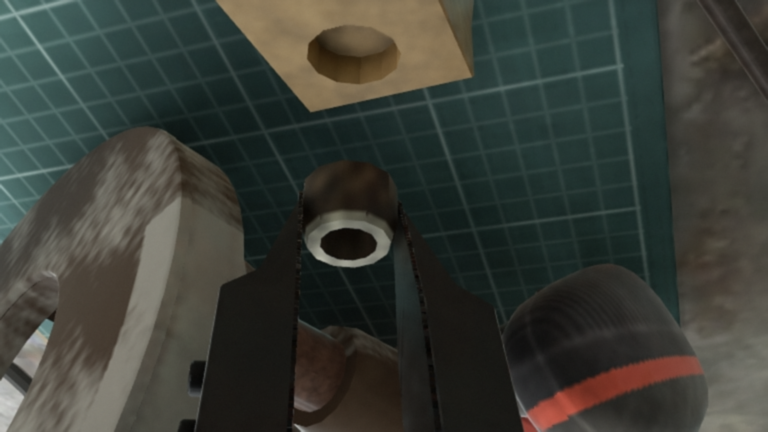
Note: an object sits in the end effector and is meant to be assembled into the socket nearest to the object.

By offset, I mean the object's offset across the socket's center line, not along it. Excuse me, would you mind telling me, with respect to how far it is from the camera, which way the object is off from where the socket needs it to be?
Too far from the camera
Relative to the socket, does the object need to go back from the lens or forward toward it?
Forward toward the lens, 2.9 mm.
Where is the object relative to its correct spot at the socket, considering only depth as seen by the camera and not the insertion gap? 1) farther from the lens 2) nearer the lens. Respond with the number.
1
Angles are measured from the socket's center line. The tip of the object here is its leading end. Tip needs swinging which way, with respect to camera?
Toward the camera.
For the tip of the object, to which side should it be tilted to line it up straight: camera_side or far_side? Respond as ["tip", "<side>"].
["tip", "camera_side"]
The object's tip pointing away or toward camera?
away
